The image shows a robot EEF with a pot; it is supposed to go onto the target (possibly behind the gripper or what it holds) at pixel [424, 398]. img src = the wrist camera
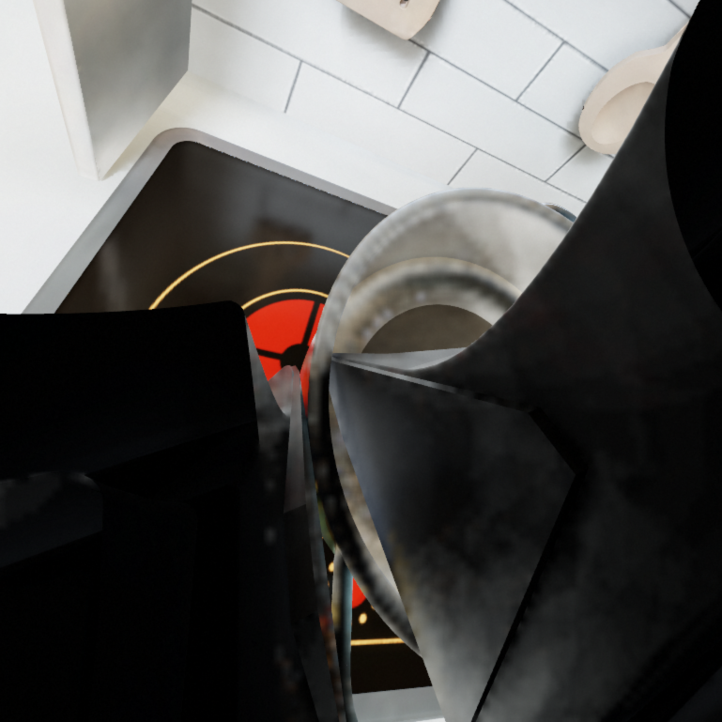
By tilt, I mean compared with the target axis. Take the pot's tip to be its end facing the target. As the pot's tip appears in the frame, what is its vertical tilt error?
Tip tilted up

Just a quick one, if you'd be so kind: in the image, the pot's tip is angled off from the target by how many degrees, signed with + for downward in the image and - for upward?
-3.7°

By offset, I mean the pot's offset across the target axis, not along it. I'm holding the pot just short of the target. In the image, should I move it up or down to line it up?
up

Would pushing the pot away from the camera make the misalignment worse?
No

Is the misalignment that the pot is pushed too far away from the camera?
No

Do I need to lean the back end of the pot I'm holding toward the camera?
No.
